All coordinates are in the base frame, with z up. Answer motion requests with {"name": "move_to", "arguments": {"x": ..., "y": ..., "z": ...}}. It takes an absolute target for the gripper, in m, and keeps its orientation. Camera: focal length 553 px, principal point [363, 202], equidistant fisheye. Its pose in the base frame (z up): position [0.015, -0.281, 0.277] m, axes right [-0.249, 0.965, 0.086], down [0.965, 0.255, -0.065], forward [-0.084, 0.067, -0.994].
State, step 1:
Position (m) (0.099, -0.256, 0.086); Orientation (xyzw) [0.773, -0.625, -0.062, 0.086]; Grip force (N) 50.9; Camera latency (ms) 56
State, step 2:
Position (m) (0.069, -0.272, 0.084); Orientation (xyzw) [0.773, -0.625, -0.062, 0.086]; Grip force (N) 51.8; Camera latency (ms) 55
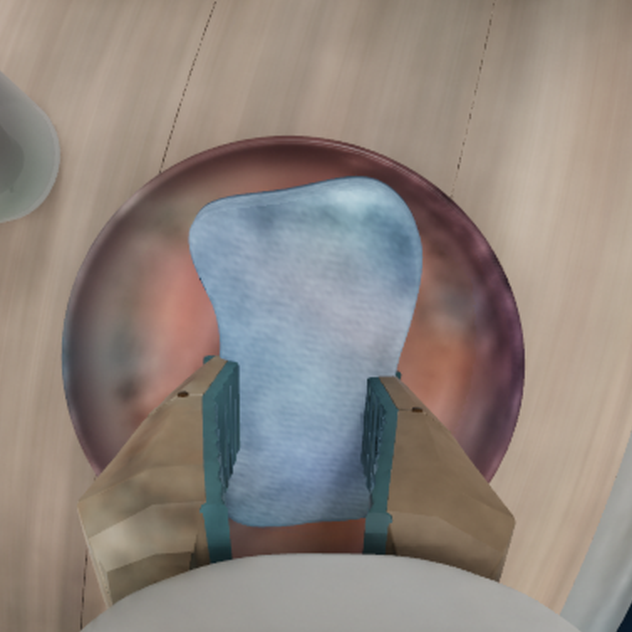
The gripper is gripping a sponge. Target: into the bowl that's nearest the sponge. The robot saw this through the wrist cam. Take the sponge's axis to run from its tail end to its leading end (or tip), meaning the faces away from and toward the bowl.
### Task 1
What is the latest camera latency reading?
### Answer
55 ms
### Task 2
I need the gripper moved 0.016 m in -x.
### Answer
{"name": "move_to", "arguments": {"x": 0.053, "y": -0.272, "z": 0.084}}
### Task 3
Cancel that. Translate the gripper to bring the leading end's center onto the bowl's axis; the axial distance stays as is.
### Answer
{"name": "move_to", "arguments": {"x": 0.088, "y": -0.275, "z": 0.084}}
